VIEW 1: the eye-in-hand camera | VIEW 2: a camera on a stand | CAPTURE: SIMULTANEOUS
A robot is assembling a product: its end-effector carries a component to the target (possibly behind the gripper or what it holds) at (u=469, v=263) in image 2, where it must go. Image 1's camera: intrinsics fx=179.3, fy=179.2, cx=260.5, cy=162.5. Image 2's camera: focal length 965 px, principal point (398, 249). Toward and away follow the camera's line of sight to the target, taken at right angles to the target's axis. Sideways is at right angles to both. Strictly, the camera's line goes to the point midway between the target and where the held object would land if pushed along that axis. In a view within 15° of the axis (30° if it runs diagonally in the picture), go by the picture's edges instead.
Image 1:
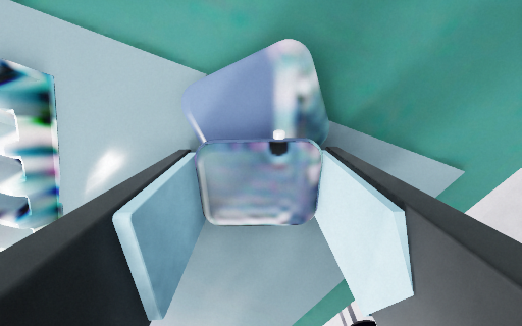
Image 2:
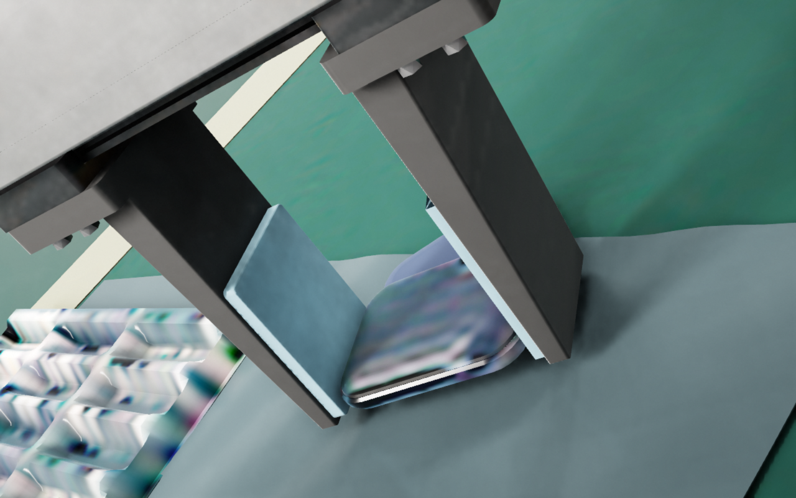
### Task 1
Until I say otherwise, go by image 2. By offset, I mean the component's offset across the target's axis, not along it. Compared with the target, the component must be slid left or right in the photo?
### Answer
Right

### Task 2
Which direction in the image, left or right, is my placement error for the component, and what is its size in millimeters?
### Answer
Left, 12.3 mm

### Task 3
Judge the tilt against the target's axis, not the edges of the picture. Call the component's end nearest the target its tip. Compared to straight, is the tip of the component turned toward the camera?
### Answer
Yes

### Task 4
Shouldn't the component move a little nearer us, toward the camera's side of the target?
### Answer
No

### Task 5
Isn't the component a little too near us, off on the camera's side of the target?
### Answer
Yes

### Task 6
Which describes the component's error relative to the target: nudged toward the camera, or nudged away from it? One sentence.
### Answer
It's nudged toward the camera.
